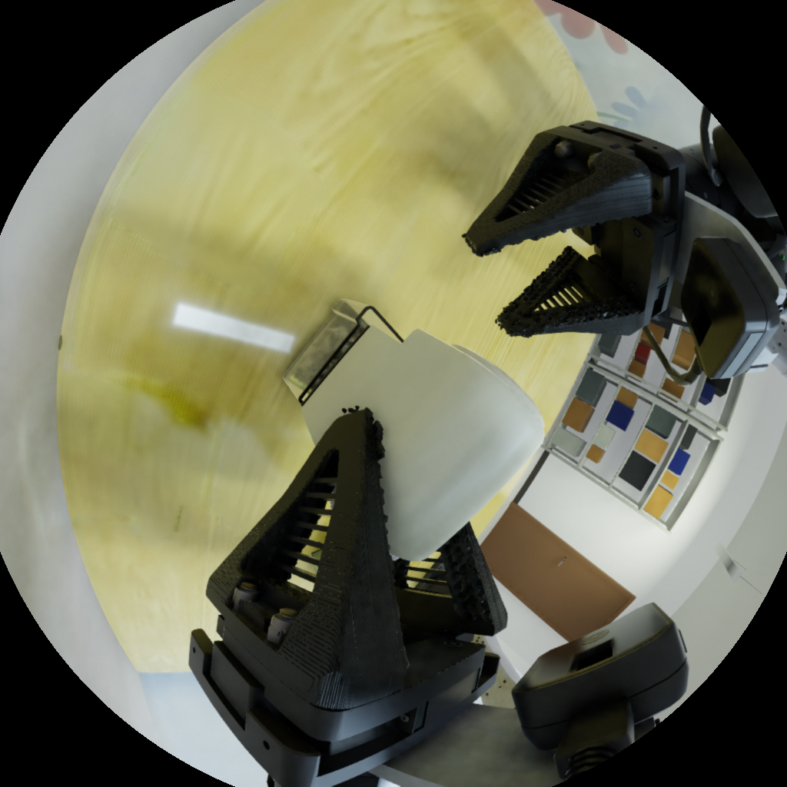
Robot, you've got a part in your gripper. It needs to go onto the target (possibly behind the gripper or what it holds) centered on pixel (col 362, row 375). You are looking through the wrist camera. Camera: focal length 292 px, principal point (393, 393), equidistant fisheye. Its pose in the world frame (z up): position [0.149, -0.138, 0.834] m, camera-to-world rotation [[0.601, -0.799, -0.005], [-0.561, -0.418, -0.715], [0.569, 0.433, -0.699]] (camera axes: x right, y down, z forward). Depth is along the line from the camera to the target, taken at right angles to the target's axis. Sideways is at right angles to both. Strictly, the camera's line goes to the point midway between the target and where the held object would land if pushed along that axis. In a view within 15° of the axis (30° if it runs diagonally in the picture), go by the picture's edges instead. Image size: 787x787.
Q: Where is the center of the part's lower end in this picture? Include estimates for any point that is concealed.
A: (369, 392)
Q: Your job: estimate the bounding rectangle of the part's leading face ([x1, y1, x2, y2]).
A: [299, 322, 428, 447]
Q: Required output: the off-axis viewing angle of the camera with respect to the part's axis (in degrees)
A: 36
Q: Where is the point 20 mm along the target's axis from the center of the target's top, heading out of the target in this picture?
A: (384, 393)
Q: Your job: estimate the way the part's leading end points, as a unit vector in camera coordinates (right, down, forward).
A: [-0.45, -0.45, 0.77]
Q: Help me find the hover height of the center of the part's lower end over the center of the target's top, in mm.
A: 9
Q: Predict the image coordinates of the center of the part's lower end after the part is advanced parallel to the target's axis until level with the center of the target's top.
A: (360, 384)
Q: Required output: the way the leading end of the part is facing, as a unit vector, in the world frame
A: [0.09, -0.11, -0.99]
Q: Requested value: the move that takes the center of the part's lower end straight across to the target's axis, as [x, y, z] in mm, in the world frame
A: [4.2, 2.2, 0.0]
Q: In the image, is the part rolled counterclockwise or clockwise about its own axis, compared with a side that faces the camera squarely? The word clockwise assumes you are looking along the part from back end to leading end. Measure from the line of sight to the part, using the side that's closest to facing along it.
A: Counterclockwise
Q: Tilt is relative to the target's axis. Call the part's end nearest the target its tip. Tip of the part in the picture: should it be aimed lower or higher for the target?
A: lower
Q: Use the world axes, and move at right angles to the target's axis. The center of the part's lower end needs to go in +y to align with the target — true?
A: Yes
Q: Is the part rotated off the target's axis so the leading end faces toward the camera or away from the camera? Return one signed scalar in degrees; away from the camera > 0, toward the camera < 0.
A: 6
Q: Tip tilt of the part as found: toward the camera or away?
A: As found, the tip is tilted 6° away from the camera.
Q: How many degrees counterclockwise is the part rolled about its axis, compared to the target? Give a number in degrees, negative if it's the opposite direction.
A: 1
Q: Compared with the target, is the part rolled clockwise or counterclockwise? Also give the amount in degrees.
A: 1° counterclockwise
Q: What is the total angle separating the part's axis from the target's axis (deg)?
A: 8
